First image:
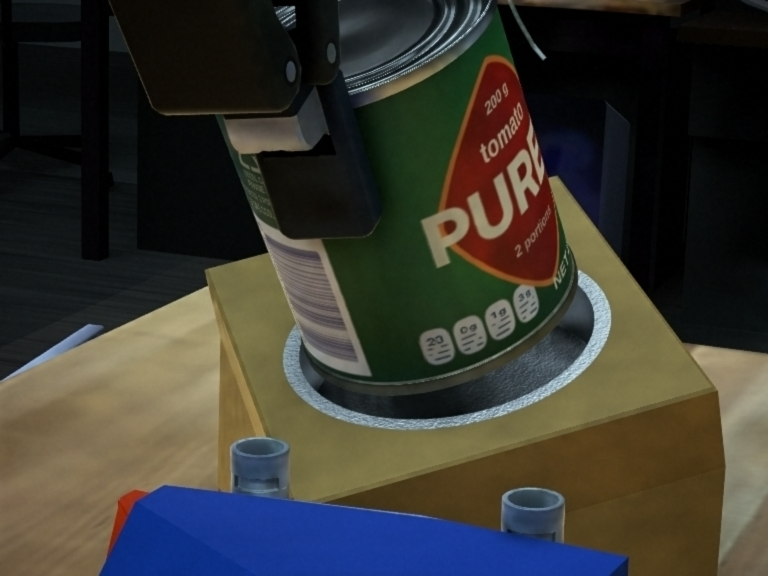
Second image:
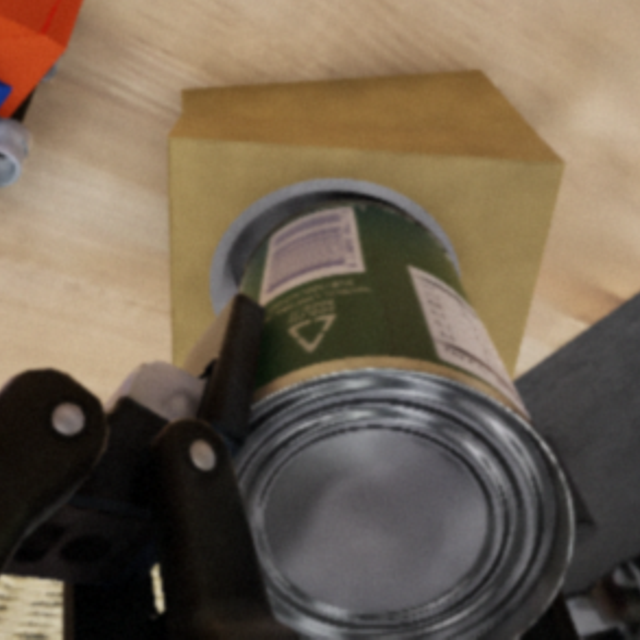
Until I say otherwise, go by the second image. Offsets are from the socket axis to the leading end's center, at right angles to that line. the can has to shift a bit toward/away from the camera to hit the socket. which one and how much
toward, 1.1 mm
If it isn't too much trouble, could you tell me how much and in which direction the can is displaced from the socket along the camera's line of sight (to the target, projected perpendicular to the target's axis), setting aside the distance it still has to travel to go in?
1.1 mm away from the camera
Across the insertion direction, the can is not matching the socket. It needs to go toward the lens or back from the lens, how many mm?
Toward the lens, 1.1 mm.
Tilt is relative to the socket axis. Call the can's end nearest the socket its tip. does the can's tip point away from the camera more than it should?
yes
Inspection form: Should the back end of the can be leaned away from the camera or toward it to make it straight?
The back end should be leaned 8° away from the camera.
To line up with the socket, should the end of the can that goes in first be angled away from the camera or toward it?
toward
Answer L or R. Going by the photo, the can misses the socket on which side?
R
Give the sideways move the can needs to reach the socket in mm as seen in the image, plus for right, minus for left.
-4.3 mm
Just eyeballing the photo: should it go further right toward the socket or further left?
It should go further left.
